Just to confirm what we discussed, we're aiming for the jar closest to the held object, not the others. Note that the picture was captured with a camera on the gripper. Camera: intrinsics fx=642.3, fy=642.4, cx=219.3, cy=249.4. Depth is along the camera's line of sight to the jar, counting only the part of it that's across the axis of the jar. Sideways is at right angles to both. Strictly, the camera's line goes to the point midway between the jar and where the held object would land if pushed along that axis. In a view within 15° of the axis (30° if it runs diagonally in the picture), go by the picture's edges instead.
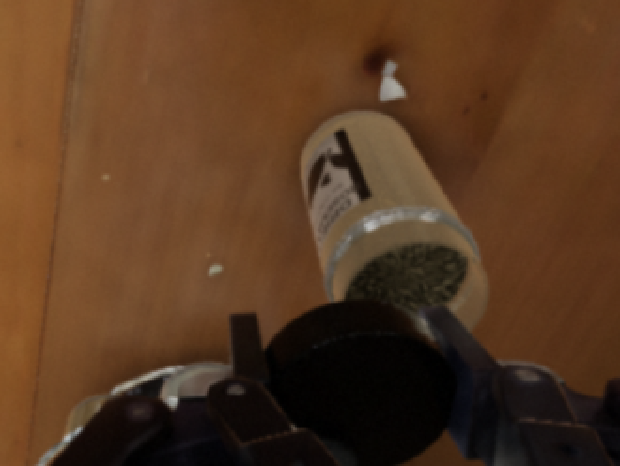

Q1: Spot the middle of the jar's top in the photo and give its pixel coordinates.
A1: (413, 303)

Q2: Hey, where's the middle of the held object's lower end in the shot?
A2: (348, 373)

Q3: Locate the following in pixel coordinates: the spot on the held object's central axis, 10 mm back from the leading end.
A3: (358, 403)

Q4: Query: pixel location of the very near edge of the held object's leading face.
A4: (322, 304)

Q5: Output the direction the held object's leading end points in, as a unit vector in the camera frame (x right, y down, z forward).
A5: [-0.05, -0.51, 0.86]

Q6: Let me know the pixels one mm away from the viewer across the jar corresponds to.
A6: 2.9

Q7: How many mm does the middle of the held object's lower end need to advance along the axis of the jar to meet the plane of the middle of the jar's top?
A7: 21 mm

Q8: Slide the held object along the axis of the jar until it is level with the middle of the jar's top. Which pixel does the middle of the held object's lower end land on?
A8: (335, 318)

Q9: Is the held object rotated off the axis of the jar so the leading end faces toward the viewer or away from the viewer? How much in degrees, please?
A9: 0.3° away

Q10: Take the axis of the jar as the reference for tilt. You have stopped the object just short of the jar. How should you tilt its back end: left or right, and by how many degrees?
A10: Left, 3.5°

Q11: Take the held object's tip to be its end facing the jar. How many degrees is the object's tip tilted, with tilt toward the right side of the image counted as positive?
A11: -3.5°
